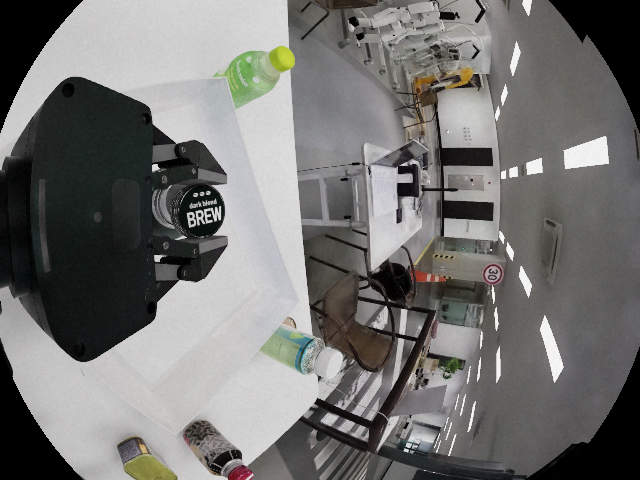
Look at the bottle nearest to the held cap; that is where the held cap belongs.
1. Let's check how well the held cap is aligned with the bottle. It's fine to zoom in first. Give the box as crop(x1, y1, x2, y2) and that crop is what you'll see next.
crop(110, 140, 230, 260)
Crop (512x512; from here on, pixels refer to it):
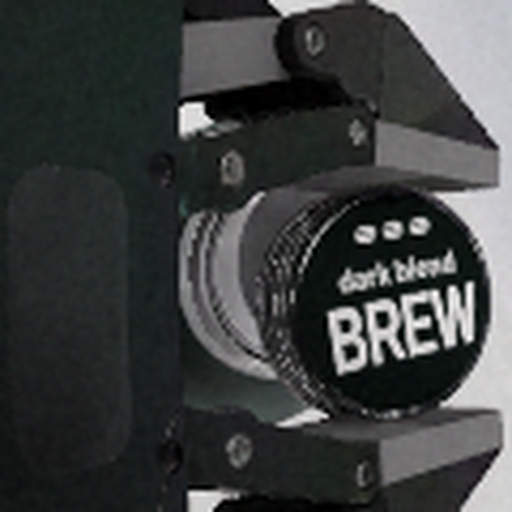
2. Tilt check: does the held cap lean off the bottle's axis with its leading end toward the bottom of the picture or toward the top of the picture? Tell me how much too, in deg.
0°
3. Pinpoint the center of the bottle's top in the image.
[324, 261]
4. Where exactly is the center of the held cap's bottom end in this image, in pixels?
[355, 304]
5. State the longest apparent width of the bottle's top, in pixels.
189 px
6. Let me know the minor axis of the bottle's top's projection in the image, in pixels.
165 px
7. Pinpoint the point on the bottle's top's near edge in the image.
[237, 272]
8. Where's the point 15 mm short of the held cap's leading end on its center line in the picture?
[390, 302]
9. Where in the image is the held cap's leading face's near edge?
[253, 319]
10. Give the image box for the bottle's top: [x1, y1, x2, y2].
[239, 167, 404, 354]
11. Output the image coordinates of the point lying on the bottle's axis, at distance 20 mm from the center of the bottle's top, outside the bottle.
[368, 253]
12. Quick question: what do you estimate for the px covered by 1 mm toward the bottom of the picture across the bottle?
5.6
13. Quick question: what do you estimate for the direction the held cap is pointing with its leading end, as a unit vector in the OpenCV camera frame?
[-0.81, -0.08, 0.58]
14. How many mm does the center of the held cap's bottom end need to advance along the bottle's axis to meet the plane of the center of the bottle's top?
9.7 mm
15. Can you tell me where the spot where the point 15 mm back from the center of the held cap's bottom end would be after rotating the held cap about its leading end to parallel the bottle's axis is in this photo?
[391, 301]
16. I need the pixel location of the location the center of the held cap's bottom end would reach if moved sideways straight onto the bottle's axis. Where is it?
[344, 257]
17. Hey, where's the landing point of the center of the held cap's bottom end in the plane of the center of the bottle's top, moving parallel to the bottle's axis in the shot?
[334, 305]
